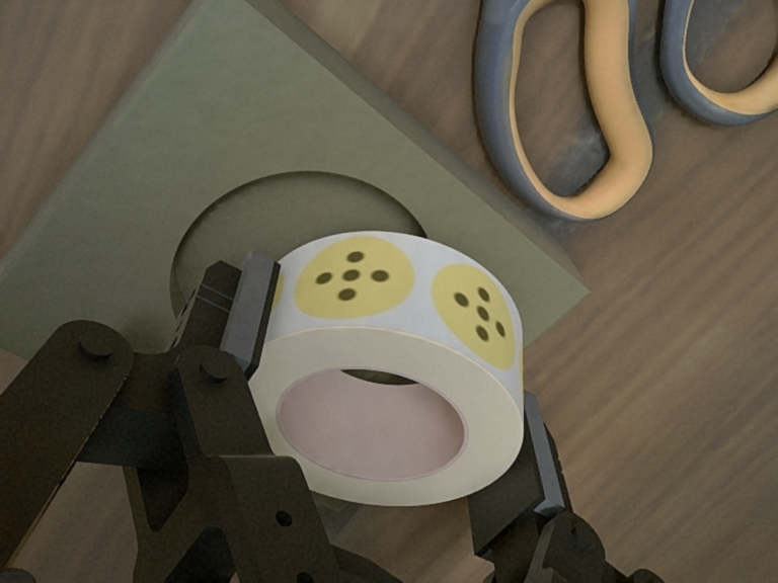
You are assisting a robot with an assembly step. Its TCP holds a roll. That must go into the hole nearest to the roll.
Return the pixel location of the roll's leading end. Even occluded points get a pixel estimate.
(386, 332)
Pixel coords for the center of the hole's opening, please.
(307, 293)
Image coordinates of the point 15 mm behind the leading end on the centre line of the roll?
(378, 382)
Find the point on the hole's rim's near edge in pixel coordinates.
(283, 172)
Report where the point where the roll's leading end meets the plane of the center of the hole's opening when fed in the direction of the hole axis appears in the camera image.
(377, 291)
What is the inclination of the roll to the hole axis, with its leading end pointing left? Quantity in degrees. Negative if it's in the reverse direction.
-16
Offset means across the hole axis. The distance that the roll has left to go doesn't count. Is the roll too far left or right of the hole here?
right
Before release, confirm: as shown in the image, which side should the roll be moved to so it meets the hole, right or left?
Left
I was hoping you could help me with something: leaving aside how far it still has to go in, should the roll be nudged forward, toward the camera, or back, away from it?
forward
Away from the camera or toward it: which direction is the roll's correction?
Toward the camera.
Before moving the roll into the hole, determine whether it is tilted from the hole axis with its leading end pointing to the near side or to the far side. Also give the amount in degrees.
10° to the near side
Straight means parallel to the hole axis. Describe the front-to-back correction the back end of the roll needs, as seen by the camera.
Leaning toward the camera
